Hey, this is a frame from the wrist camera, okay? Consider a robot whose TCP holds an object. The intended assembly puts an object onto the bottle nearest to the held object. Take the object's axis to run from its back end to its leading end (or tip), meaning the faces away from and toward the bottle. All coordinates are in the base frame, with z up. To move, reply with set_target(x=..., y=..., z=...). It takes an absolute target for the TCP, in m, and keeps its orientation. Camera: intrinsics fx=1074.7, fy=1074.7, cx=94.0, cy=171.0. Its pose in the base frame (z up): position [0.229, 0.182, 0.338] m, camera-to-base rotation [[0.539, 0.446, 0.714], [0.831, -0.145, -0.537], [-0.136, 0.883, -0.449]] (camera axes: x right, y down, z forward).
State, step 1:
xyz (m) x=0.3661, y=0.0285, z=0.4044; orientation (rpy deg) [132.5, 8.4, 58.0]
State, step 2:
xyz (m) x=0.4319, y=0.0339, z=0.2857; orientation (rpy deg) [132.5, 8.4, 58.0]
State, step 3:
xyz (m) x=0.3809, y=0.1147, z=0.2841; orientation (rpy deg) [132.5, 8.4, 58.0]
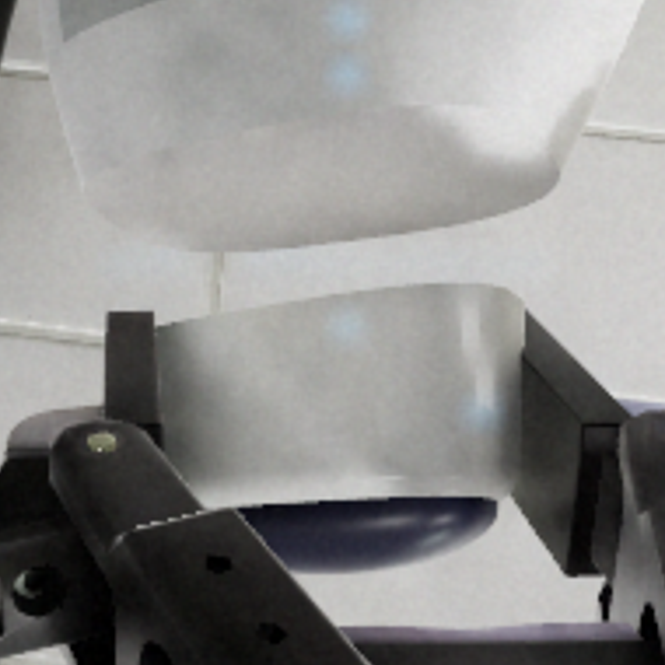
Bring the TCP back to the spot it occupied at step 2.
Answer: set_target(x=0.4319, y=0.0339, z=0.2857)
